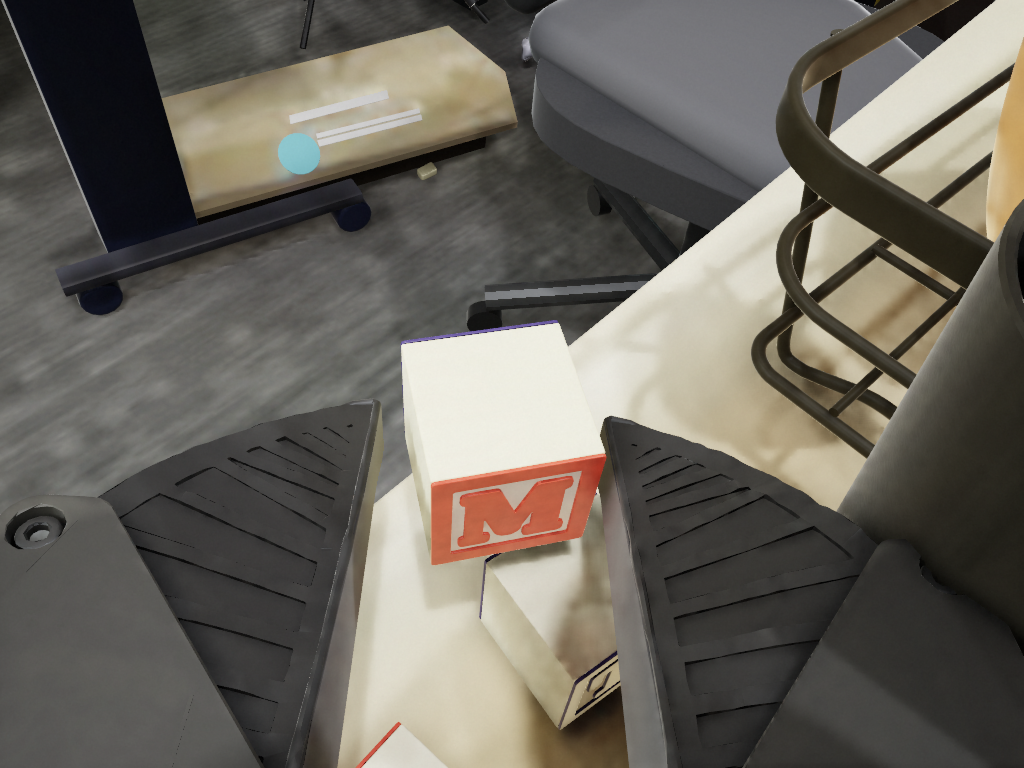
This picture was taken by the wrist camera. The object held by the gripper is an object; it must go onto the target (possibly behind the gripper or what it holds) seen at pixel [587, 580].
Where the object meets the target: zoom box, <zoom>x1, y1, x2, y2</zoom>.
<zoom>200, 180, 760, 740</zoom>
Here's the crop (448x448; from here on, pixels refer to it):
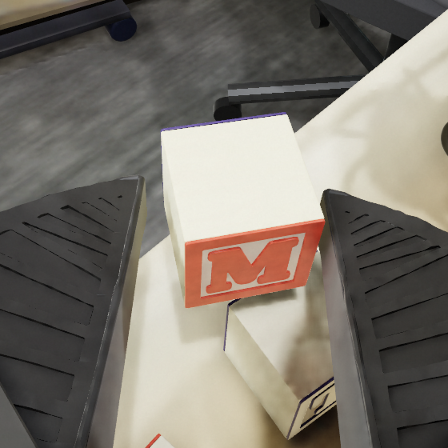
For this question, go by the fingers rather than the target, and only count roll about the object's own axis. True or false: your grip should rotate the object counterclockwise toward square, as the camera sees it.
False
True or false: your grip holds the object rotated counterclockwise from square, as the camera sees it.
True
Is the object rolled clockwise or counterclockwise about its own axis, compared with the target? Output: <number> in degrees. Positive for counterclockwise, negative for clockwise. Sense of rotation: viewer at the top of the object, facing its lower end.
-22
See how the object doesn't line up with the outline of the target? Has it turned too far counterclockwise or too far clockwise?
clockwise
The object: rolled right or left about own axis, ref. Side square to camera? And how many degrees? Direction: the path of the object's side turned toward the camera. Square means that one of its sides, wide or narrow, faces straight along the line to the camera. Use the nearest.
right, 18°
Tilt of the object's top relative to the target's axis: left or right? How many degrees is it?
right, 1°
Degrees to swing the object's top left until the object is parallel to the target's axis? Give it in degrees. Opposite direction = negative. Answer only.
1
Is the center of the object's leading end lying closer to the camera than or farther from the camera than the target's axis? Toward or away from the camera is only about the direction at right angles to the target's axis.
farther
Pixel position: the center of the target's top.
[309, 320]
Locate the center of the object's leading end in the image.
[232, 242]
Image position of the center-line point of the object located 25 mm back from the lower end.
[238, 183]
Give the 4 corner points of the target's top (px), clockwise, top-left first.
[226, 303], [317, 247], [394, 336], [300, 404]
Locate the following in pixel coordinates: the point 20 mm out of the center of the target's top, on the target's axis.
[321, 281]
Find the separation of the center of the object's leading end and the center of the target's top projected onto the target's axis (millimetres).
12 mm
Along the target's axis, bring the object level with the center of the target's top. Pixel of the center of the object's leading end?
[230, 266]
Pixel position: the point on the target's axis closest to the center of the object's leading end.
[316, 298]
